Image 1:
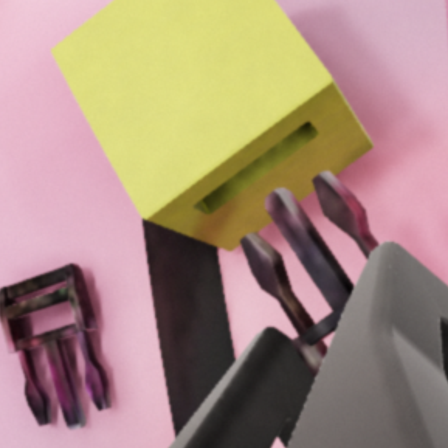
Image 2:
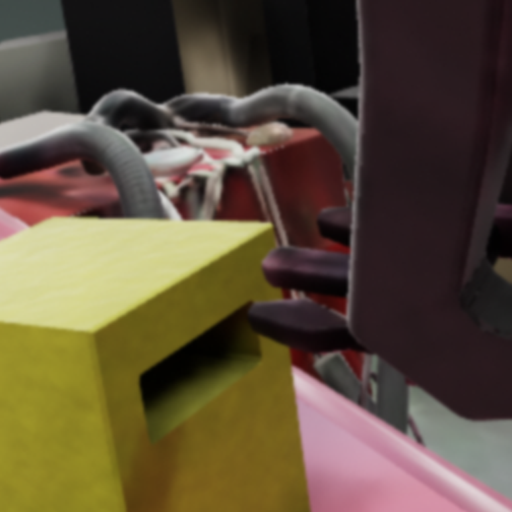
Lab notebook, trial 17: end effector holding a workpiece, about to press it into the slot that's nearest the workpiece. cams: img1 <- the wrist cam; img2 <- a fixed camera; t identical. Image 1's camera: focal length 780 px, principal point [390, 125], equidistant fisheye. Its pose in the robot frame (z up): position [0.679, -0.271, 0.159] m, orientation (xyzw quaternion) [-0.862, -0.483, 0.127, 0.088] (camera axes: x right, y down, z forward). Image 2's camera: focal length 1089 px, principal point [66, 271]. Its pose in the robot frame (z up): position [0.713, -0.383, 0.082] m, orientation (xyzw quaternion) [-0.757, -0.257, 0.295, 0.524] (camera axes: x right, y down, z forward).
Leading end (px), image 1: [274, 193]
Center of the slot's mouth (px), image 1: [256, 169]
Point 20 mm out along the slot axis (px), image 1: [319, 262]
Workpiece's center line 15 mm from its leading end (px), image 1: [327, 273]
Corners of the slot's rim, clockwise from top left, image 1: [191, 207], [308, 120], [320, 133], [209, 215]
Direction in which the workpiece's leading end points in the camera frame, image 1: [-0.56, -0.79, 0.24]
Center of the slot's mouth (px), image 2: [205, 368]
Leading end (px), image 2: [269, 265]
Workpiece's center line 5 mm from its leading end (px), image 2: [309, 270]
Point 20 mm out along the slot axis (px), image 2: [359, 388]
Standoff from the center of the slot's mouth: 10 mm
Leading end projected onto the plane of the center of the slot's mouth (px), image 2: [197, 261]
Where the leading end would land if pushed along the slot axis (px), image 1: [241, 145]
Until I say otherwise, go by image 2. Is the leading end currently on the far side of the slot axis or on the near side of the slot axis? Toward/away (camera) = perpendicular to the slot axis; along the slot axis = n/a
Near side
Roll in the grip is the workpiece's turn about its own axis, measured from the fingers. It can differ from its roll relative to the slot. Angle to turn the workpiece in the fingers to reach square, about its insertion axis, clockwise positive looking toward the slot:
+1.8°
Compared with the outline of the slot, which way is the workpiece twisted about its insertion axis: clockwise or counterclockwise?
It's twisted counterclockwise.
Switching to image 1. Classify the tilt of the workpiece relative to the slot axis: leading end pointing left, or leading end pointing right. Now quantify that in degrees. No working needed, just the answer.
Right, 1.0°
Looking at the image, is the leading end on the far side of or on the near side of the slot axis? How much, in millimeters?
Near side, 13 mm
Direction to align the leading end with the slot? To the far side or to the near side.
Far side
